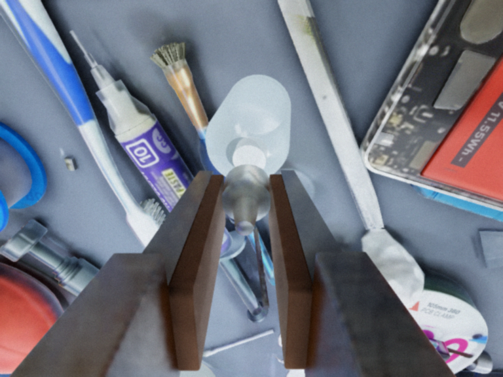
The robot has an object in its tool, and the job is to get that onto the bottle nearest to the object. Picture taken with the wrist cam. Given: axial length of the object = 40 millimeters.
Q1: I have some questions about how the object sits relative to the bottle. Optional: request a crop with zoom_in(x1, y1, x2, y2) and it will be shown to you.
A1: zoom_in(170, 80, 330, 240)
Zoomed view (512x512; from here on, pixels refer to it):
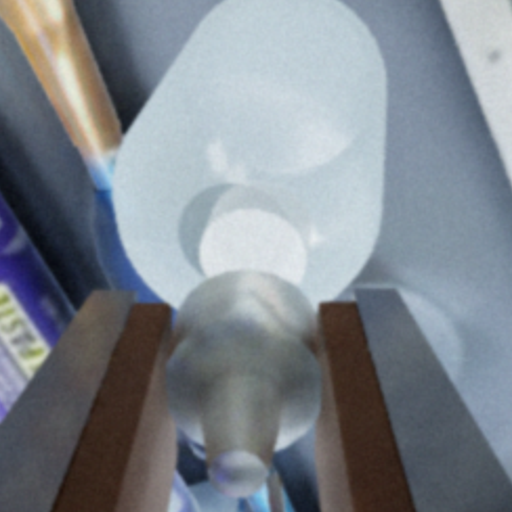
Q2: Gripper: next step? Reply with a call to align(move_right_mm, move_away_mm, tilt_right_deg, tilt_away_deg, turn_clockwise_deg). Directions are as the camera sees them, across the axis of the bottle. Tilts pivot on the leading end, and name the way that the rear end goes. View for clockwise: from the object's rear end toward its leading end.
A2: align(-1.1, -4.9, -4, 4, 0)
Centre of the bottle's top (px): (252, 258)
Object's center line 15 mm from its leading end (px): (240, 434)
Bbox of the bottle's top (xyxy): [199, 208, 306, 304]
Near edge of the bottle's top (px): (264, 209)
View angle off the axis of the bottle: 28.3°
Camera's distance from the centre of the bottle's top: 8.7 cm
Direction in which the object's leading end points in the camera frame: [0.02, -0.50, 0.87]
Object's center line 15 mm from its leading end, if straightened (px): (222, 442)
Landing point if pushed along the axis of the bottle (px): (253, 306)
